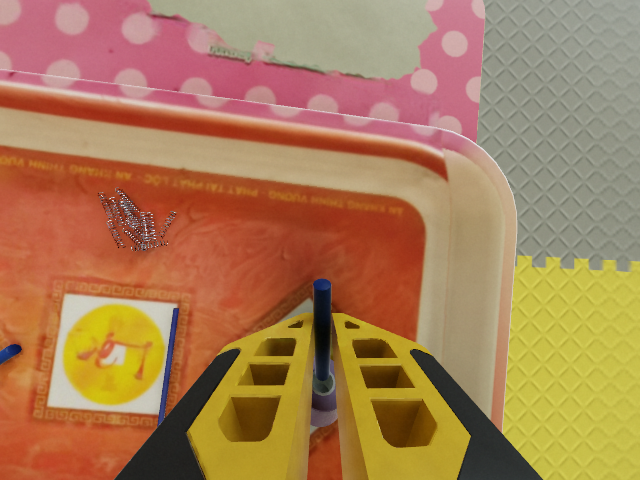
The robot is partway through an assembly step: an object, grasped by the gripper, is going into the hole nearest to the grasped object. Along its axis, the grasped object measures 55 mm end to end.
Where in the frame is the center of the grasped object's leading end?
x=322, y=374
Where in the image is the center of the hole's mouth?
x=322, y=381
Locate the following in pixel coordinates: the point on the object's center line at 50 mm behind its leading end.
x=322, y=293
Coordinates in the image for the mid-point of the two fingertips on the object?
x=322, y=321
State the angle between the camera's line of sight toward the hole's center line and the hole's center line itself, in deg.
29.3°
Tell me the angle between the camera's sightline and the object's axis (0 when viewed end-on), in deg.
29.9°
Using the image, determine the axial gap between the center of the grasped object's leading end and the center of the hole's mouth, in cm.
0.16 cm
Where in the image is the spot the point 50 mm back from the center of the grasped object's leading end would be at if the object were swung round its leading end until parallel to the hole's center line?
x=340, y=294
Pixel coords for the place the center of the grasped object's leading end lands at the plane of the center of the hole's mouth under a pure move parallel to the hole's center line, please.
x=322, y=375
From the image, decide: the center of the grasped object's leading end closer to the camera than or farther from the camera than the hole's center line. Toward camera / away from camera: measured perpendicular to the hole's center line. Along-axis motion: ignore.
Farther
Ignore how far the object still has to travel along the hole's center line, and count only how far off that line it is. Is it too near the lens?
No
